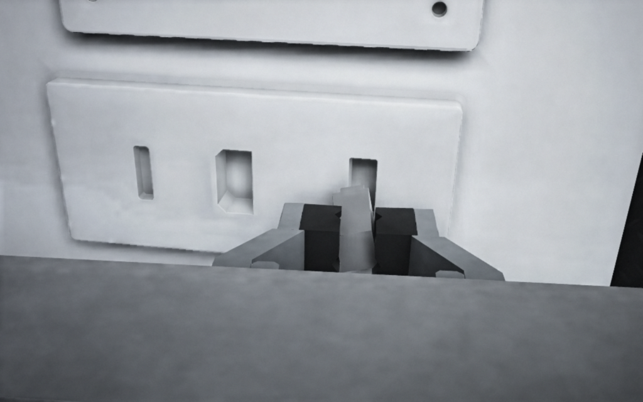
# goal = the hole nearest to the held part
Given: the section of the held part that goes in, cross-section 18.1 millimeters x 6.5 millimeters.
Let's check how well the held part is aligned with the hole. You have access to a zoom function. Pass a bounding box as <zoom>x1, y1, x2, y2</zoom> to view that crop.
<zoom>270, 100, 470, 300</zoom>
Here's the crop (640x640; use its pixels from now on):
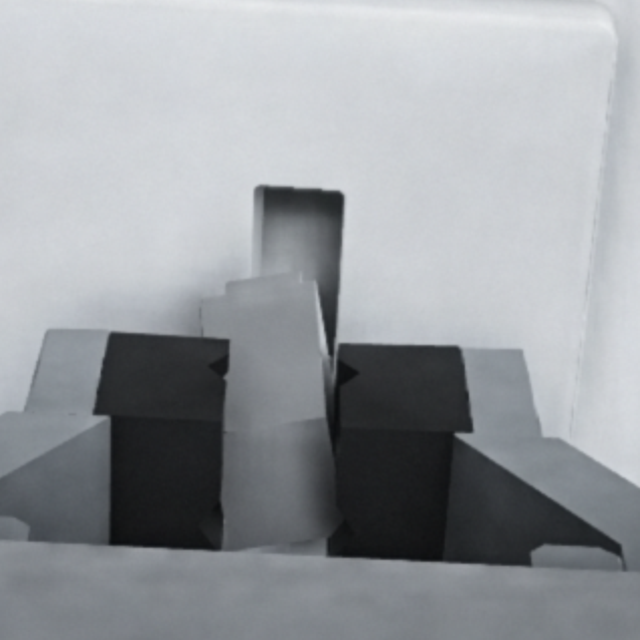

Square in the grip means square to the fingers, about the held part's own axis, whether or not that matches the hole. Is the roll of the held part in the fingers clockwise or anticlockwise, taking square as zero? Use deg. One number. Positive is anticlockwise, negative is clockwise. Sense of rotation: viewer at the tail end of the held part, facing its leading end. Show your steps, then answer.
Across its leading end, its midline runs from (243, 381) to (317, 369)
Square in the fingers, that would run from (243, 373) to (318, 377)
So it's rolled about 12° anticlockwise
Answer: 12

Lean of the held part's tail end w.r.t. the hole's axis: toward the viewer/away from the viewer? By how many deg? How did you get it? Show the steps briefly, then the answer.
Leading end at (280, 375)
20 mm back along its center line: (278, 457)
If it were straight, that would be at (257, 488)
The difference has a component of 33.1 px toward the viewer
At about 11.17 px/mm, that's 33.1 / 11.17 = 3.0 mm
Its tail end leans asin(3.0 / 20) = 9° that way, so its leading end points away from the viewer
Answer: Toward, 9°

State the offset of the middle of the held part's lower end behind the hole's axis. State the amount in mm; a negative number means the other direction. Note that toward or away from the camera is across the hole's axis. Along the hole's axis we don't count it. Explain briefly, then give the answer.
Leading end at (280, 375), hole at (293, 296)
Gap along the axis ≈ 6.9 mm
Pushed straight in, it lands at (287, 341)
Its miss has a component of 44.7 px away from the viewer
Scale that way ≈ 10.11 px/mm
Offset = 44.7 / 10.11 = 4.4 mm
Answer: 4.4

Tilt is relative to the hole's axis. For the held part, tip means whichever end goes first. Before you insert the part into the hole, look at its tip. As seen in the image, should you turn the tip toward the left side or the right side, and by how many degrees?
The right side, 3 degrees

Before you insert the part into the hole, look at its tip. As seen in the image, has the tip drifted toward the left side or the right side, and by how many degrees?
The left side, 3 degrees

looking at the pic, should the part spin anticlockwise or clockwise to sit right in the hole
clockwise

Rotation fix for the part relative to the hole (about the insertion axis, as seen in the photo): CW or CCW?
CW

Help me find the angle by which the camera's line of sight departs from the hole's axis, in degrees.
25°

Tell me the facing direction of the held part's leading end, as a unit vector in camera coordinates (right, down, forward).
[0.06, -0.30, 0.95]

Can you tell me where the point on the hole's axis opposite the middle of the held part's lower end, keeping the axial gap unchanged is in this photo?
(286, 329)
